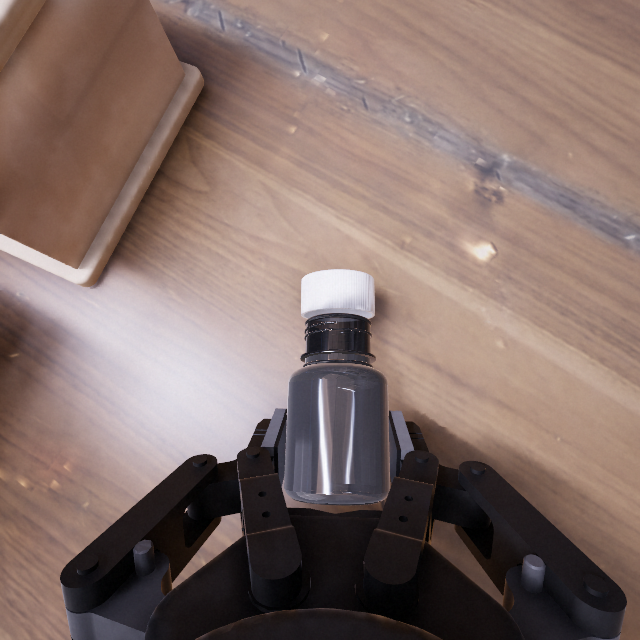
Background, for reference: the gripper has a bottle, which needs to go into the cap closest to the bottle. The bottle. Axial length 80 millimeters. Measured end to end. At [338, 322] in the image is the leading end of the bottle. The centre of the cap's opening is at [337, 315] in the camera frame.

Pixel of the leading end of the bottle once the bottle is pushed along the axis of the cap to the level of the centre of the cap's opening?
[338, 315]

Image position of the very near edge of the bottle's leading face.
[338, 311]

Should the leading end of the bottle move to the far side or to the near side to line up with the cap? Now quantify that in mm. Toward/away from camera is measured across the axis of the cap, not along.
Hard to tell from this view: somewhere between 4.0 mm to the near side and 8.0 mm to the far side. A closer look or another angle would help.

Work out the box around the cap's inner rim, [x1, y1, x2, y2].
[304, 308, 372, 321]

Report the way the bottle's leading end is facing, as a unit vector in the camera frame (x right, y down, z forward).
[0.02, -0.96, 0.29]

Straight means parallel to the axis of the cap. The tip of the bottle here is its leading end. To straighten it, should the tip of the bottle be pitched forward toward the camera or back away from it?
The tip should be pitched forward toward the camera.

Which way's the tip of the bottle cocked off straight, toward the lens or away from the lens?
Away

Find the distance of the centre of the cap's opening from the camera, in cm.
20.2 cm

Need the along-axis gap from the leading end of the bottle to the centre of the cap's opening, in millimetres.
3.7 mm

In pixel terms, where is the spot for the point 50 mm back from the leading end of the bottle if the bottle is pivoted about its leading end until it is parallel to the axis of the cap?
[338, 427]

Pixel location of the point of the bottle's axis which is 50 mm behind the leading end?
[337, 427]
